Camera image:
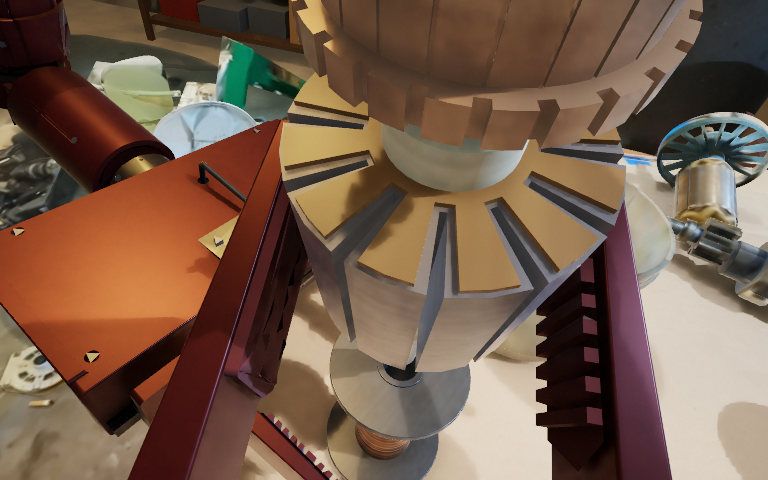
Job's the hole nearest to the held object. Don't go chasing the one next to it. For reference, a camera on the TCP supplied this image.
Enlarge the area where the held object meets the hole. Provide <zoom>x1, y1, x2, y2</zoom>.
<zoom>350, 280, 470, 400</zoom>
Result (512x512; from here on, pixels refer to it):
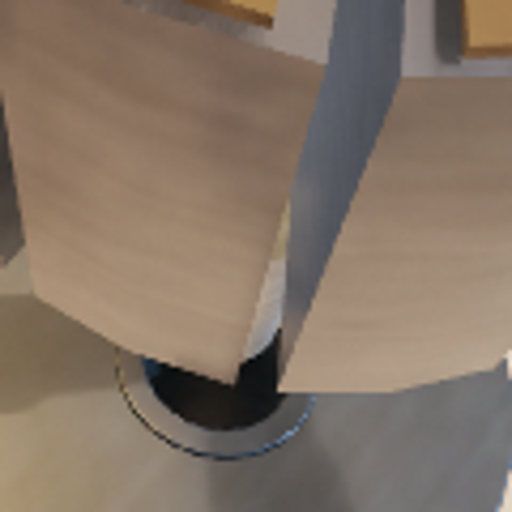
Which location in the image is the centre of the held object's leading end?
(225, 309)
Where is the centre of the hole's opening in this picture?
(218, 359)
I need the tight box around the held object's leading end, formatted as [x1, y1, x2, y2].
[171, 256, 280, 365]
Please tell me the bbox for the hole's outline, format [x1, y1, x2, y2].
[143, 293, 292, 429]
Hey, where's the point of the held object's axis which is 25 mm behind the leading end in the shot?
(243, 233)
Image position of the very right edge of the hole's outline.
(291, 381)
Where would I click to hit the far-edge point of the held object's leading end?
(239, 257)
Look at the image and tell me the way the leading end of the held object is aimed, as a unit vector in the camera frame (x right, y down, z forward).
[-0.01, 0.48, 0.88]
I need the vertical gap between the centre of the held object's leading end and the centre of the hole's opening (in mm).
3.4
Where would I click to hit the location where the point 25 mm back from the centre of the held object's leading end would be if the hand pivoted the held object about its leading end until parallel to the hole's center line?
(269, 143)
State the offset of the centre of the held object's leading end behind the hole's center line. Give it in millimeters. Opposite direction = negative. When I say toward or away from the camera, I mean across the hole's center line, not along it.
3.0
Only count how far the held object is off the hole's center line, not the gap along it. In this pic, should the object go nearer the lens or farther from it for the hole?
Nearer
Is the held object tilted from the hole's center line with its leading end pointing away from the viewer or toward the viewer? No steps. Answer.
Away
